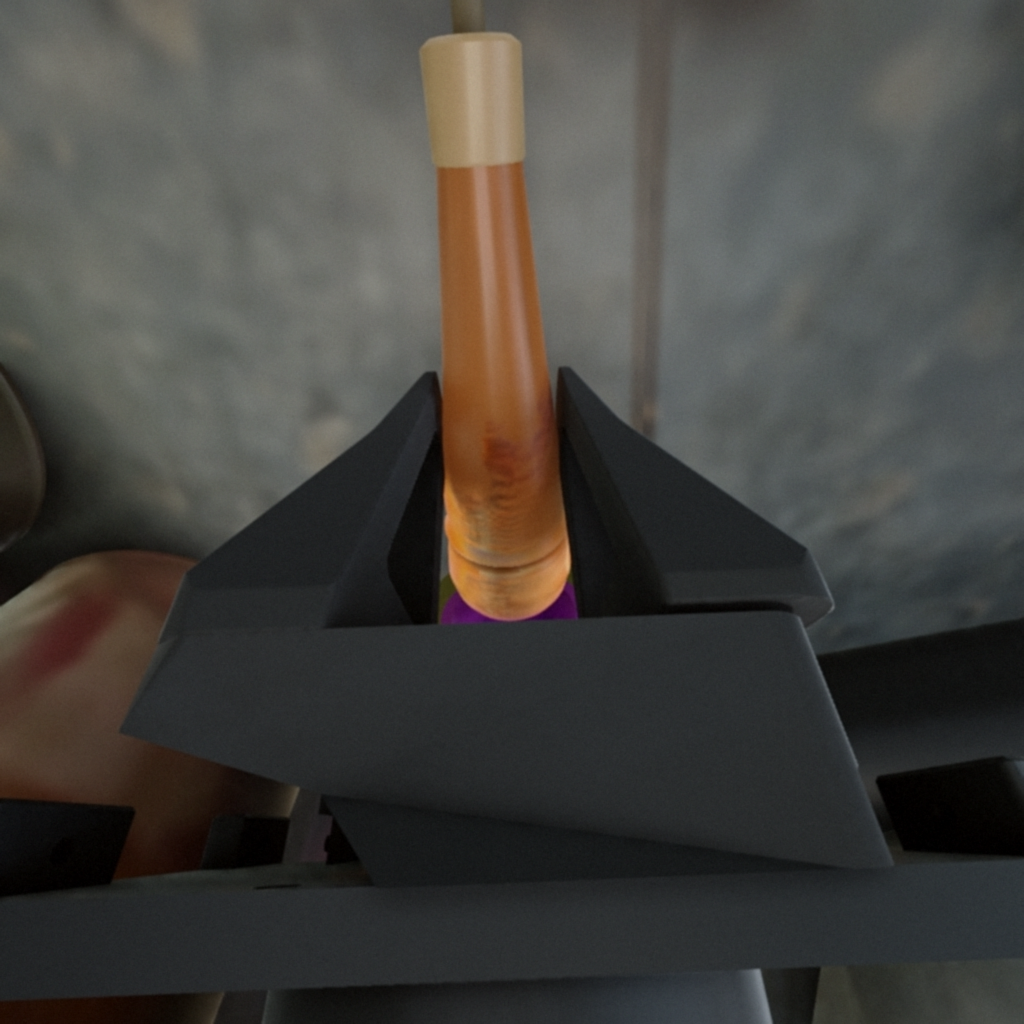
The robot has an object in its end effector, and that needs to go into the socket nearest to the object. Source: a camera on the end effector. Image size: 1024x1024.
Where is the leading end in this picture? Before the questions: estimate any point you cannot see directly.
(511, 583)

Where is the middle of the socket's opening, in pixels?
(513, 612)

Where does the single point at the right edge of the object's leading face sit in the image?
(559, 578)

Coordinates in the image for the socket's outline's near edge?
(517, 659)

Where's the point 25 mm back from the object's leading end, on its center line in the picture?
(507, 527)

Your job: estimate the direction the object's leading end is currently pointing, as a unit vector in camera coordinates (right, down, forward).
[0.05, 0.76, 0.65]

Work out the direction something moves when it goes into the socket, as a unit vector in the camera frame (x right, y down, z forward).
[0.07, 0.87, 0.49]

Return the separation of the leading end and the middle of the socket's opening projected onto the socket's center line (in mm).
8.6

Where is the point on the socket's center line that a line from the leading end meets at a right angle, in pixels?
(511, 591)

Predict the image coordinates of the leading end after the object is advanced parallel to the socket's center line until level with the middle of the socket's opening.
(513, 603)

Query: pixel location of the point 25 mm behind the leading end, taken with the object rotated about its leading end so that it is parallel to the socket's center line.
(505, 517)

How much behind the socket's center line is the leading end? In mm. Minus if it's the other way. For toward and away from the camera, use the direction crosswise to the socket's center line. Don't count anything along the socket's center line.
4.6

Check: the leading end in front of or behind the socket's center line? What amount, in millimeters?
4.6 mm behind

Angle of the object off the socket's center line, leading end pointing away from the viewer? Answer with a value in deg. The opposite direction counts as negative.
11

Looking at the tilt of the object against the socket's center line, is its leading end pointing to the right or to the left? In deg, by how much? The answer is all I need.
0°
